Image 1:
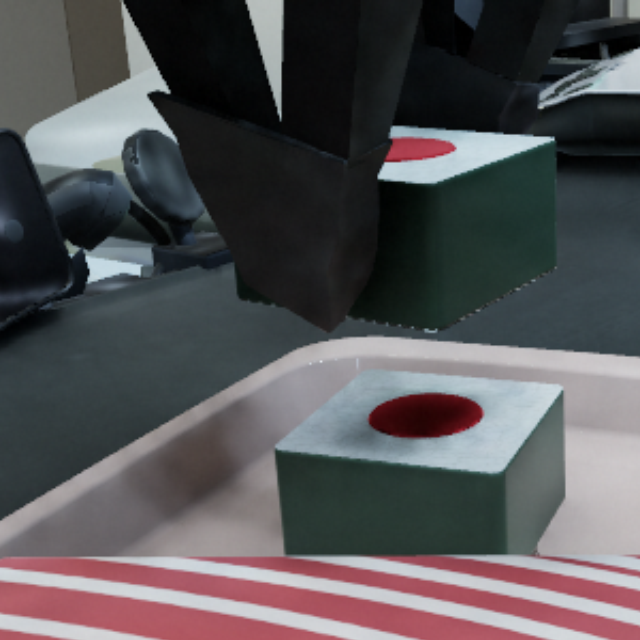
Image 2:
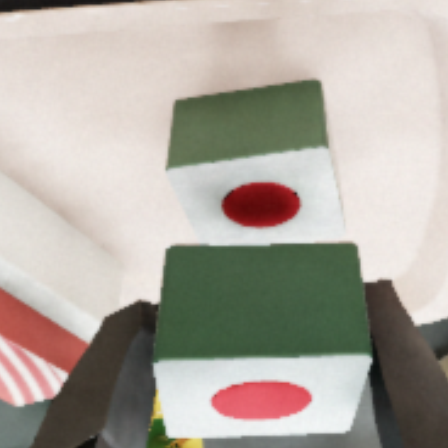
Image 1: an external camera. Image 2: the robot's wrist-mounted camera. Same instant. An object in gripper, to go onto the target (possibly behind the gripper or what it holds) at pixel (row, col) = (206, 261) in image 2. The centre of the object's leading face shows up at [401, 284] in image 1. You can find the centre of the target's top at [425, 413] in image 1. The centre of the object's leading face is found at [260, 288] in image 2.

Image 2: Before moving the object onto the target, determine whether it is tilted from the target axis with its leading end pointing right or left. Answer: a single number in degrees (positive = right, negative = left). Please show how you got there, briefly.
Leading end at [260, 288]
20 mm back along its center line: [261, 394]
If it were straight, that would be at [262, 393]
The difference has a component of 0.5 px left
At about 5.47 px/mm, that's 0.5 / 5.47 = 0.1 mm
Its back end leans asin(0.1 / 20) = 0° that way
So: 0
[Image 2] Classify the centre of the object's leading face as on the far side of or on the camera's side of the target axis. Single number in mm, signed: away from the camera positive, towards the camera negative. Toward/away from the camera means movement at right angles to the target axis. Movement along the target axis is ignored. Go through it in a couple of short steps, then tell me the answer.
Image 2: leading end at [260, 288], target at [261, 206]
Image 1: leading end at [401, 284], target at [425, 413]
Let g be the gap along the axis, d the offset away from image 2's camera, and s the offset to the right in image 2
s ≈ -0.4 mm
In image 2 it looks 16.2 mm out along the axis: 0.83 g + 0.55 d = 16.2
In image 1 it looks -2.6 mm across the axis (right is positive): 0.84 d + 0.54 s = -2.6
Solving: g = 21.4 mm, d = -2.8 mm
So: -2.8
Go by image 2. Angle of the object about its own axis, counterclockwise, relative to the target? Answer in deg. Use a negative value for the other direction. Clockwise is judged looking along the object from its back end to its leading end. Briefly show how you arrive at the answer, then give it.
Across its leading end, its midline runs from [171, 290] to [348, 286]
Matched to the target, that would run from [174, 299] to [348, 277]
So it's rolled about 12° clockwise
So: -12
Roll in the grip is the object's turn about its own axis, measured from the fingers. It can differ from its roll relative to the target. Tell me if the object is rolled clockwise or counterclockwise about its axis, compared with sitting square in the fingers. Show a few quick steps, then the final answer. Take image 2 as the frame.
Across its leading end, its midline runs from [171, 290] to [348, 286]
Square in the fingers, that would run from [172, 295] to [349, 281]
So it's rolled about 7° clockwise
So: clockwise
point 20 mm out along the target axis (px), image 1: [419, 294]
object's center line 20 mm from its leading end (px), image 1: [394, 157]
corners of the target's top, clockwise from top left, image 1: [267, 447], [365, 365], [567, 382], [501, 472]
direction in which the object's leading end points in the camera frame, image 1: [0.03, 0.94, 0.33]
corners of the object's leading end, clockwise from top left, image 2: [164, 242], [359, 239], [339, 326], [176, 330]
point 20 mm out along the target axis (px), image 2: [262, 289]
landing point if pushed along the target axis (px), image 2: [259, 199]
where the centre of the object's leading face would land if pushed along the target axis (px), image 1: [409, 411]
